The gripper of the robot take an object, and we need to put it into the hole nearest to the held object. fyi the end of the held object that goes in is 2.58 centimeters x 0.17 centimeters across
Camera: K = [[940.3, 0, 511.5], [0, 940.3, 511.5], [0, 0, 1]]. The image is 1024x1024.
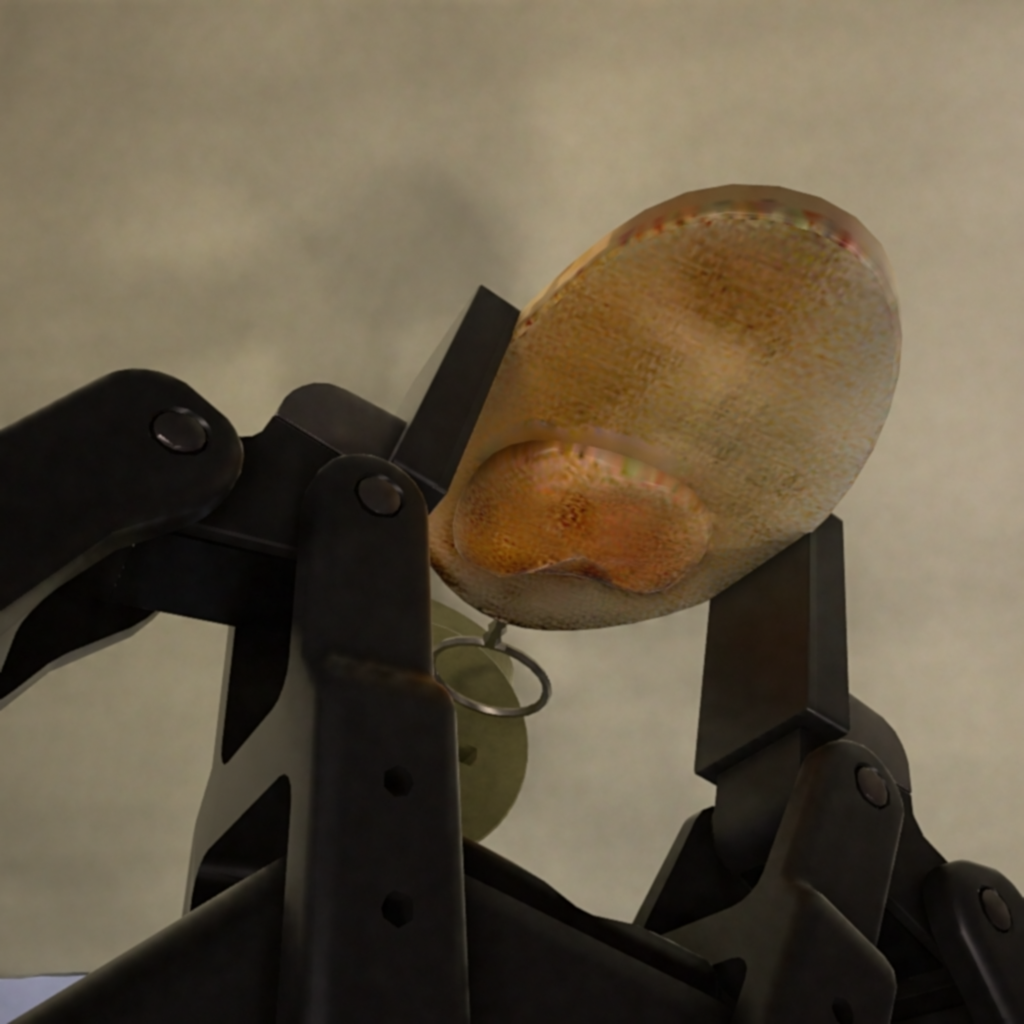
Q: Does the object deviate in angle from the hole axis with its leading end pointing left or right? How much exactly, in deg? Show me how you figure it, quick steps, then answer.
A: Leading end at (463, 703)
50 mm back along its center line: (575, 588)
If it were straight, that would be at (562, 597)
The difference has a component of 14.5 px right
At about 5.52 px/mm, that's 14.5 / 5.52 = 2.6 mm
Its back end leans asin(2.6 / 50) = 3° that way, so its leading end points left
Final answer: left, 3°
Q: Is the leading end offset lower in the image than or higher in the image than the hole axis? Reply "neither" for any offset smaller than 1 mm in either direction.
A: higher
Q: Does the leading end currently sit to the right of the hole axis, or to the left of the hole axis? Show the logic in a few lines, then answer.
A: Leading end at (463, 703), hole at (414, 730)
Gap along the axis ≈ 2.8 mm
Pushed straight in, it lands at (459, 708)
Its miss has a component of 43.4 px right
Scale that way ≈ 4.65 px/mm
Offset = 43.4 / 4.65 = 9.3 mm
Final answer: right
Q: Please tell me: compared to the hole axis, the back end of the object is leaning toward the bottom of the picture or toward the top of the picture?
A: up
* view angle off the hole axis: 25°
